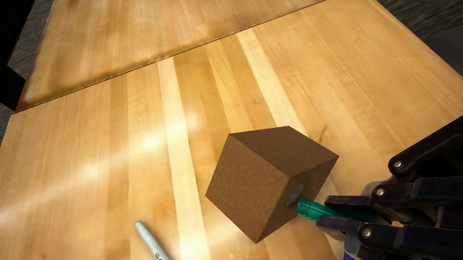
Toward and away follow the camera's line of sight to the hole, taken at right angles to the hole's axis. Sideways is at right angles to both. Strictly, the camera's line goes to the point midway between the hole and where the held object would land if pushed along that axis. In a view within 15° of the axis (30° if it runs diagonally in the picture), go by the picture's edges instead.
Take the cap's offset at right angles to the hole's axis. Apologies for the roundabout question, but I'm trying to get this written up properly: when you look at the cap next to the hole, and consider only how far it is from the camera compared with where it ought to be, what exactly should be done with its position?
Move it closer to the camera
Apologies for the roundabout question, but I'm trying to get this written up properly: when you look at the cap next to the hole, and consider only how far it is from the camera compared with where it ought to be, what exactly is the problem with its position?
It's too far from the camera
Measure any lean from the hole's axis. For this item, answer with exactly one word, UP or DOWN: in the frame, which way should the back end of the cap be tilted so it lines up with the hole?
DOWN
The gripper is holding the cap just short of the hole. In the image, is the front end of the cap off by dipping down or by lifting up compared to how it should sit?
down
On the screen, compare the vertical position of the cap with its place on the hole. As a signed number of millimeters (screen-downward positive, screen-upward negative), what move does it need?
-4 mm
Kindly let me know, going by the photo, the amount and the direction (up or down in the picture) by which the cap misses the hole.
Down, 4 mm
